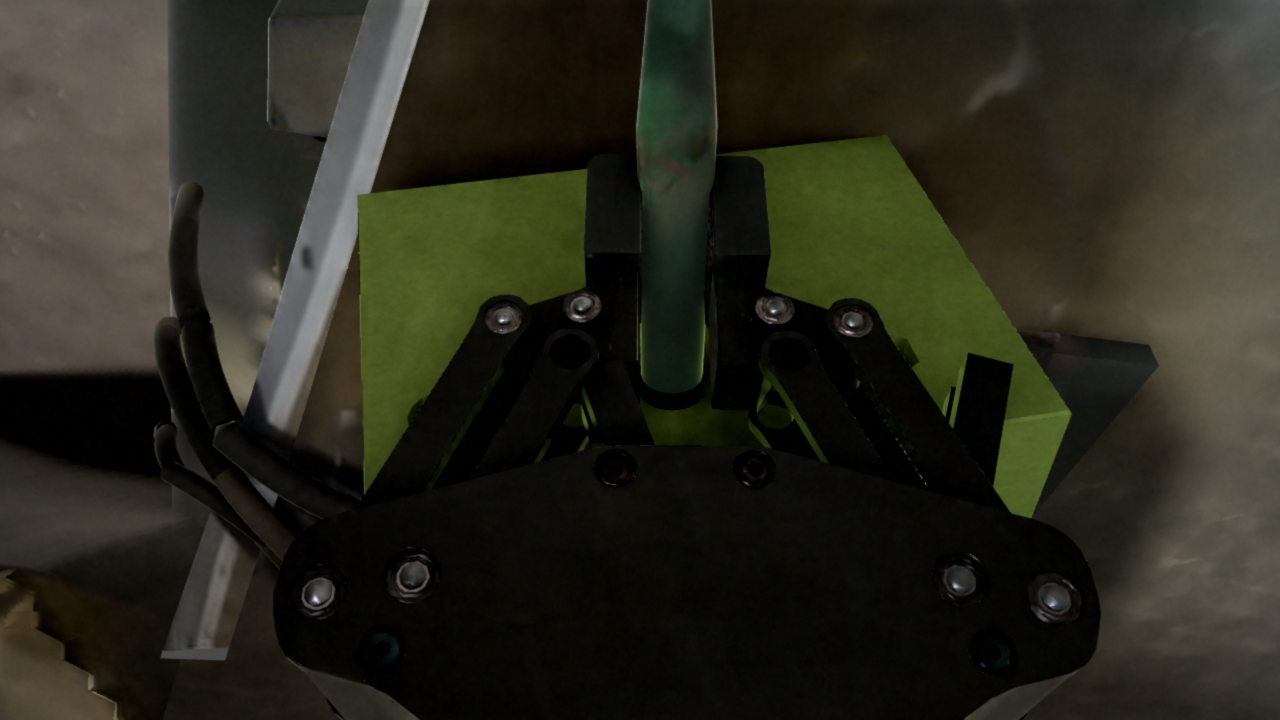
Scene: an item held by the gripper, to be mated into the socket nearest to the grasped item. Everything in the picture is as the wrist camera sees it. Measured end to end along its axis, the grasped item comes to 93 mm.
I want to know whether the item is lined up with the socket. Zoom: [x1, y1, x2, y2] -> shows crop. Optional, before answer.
[540, 210, 870, 540]
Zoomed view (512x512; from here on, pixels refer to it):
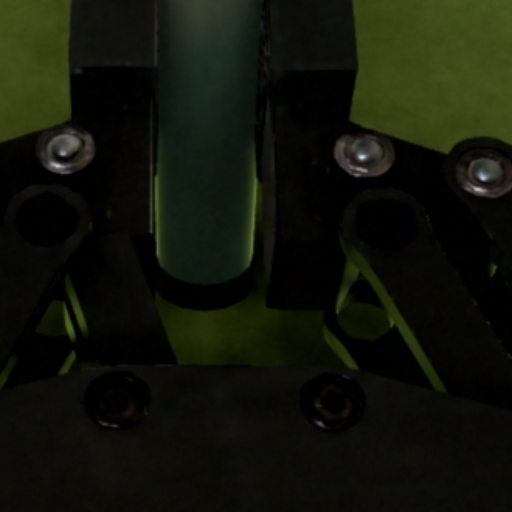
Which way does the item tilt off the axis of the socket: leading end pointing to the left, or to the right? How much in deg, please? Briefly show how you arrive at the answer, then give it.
Leading end at [204, 261]
30 mm back along its center line: [209, 15]
If it were straight, that would be at [210, 31]
The difference has a component of 0.9 px to the left
At about 10.69 px/mm, that's 0.9 / 10.69 = 0.1 mm
Its back end leans asin(0.1 / 30) = 0° that way
Answer: 0°
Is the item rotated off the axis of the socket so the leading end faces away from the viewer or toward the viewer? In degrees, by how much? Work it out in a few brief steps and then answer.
If it were straight, the item would be seen about 45° from end-on
It's seen about 51° from end-on
Its back end leans 51 - 45 = 6° away from the viewer, so its leading end points toward the viewer
Answer: 6° toward
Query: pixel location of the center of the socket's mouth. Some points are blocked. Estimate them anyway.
[203, 270]
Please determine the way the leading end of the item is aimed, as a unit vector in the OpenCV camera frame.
[0.00, 0.78, 0.62]
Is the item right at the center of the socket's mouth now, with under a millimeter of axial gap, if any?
yes
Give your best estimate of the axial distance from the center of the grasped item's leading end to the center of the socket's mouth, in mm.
0.7
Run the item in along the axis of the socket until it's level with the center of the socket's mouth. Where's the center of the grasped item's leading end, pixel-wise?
[204, 266]
